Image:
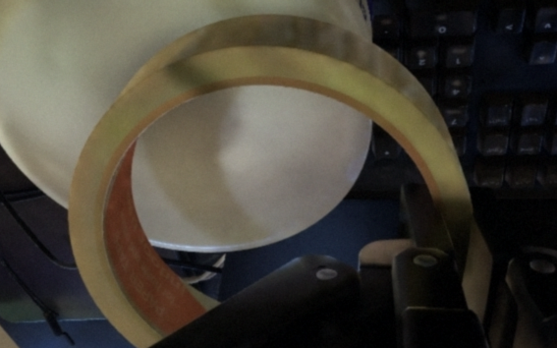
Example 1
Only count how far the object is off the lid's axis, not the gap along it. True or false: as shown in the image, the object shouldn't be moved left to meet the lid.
False
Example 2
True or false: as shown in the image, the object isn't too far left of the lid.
True
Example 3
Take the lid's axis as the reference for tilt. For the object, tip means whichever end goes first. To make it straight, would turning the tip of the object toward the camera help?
Yes
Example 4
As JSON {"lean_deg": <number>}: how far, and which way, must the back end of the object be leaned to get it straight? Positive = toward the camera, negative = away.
{"lean_deg": -16}
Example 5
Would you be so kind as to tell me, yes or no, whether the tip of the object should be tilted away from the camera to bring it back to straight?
No
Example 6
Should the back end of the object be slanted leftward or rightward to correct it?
It should be slanted rightward.
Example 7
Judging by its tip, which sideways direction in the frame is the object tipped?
Right
